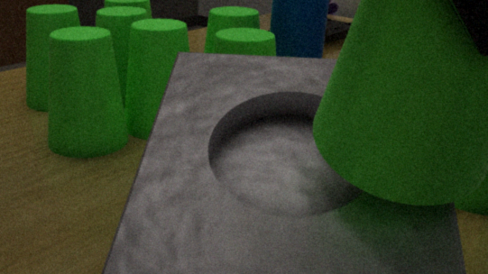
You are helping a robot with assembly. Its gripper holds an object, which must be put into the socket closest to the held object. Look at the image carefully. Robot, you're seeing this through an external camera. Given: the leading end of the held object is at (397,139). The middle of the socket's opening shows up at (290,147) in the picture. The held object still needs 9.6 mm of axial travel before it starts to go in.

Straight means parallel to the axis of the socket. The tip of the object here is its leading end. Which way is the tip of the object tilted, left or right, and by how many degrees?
Left, 6 degrees
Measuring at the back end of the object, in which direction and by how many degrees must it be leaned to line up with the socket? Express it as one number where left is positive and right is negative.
+6°
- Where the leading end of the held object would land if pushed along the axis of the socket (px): (393,157)
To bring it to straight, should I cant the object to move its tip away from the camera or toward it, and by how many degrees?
Tip away from the camera, 5°
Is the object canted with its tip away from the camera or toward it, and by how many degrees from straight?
Tip toward the camera, 5°
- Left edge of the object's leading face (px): (313,121)
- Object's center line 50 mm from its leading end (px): (443,20)
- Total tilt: 7°
